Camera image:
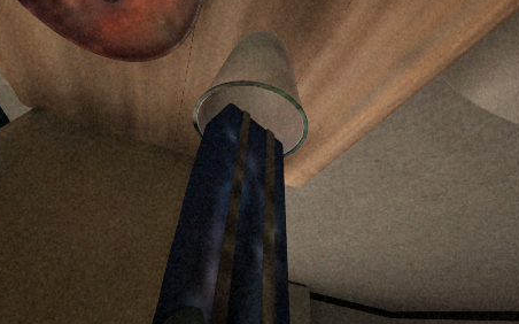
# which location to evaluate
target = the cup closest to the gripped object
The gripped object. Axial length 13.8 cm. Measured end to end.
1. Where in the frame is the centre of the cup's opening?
[248, 130]

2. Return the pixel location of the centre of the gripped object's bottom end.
[245, 133]

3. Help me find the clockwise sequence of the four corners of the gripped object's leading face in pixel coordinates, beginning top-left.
[205, 124], [232, 99], [284, 142], [256, 160]

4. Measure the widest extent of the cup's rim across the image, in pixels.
110 px

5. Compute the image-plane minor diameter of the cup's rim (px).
74 px

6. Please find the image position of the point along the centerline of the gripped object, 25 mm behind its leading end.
[242, 156]

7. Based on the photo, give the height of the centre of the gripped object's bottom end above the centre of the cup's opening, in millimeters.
22 mm

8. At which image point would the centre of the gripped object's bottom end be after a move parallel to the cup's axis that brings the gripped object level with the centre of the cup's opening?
[249, 113]

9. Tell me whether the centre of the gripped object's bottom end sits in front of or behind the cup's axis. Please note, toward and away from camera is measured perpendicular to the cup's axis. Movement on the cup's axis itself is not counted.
In front

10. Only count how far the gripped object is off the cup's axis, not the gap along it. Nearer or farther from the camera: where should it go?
farther

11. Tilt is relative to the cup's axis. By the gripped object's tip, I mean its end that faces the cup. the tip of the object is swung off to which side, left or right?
left

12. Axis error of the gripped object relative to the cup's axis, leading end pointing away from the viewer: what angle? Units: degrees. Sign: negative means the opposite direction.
8

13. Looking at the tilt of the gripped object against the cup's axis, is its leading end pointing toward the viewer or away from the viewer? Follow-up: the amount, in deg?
Away, 8°
